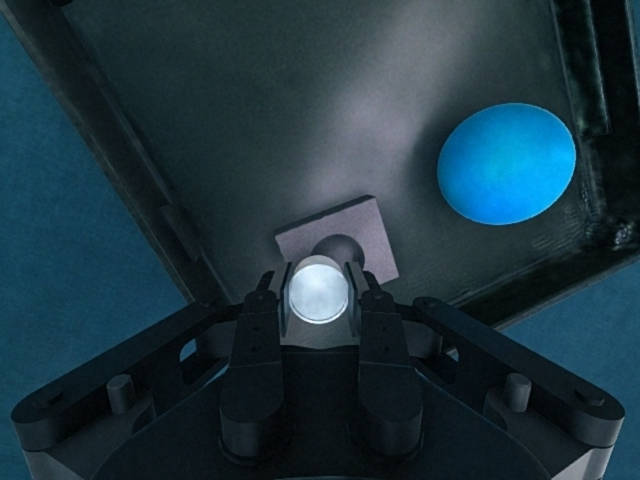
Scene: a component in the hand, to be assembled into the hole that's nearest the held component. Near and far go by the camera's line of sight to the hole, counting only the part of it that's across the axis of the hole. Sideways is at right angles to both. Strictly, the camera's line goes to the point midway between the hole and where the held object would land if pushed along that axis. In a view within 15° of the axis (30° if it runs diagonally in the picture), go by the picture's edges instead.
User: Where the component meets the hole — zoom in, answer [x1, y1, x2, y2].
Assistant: [210, 200, 380, 370]
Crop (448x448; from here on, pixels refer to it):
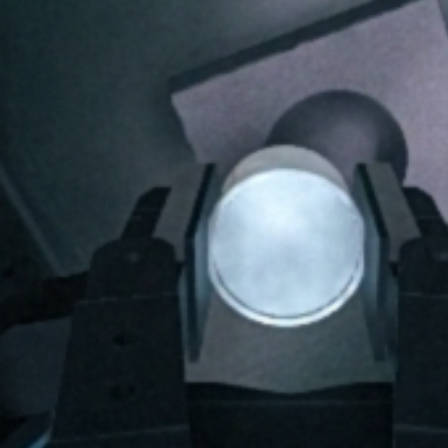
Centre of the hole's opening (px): (335, 163)
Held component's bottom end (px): (284, 208)
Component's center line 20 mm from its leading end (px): (285, 241)
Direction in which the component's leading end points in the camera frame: [-0.02, -0.18, 0.98]
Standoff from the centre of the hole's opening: 14.0 mm
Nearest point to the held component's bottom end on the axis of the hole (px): (349, 183)
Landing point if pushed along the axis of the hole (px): (275, 187)
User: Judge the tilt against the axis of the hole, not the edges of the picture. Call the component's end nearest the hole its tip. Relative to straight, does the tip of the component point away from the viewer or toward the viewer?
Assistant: away
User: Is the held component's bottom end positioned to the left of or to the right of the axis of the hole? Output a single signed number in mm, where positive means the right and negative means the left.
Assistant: -14.6
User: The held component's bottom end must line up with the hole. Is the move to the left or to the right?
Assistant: Right
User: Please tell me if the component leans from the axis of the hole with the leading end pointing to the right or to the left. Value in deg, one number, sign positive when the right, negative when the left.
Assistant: 6
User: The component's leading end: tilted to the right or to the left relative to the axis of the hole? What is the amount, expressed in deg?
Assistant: Right, 6°
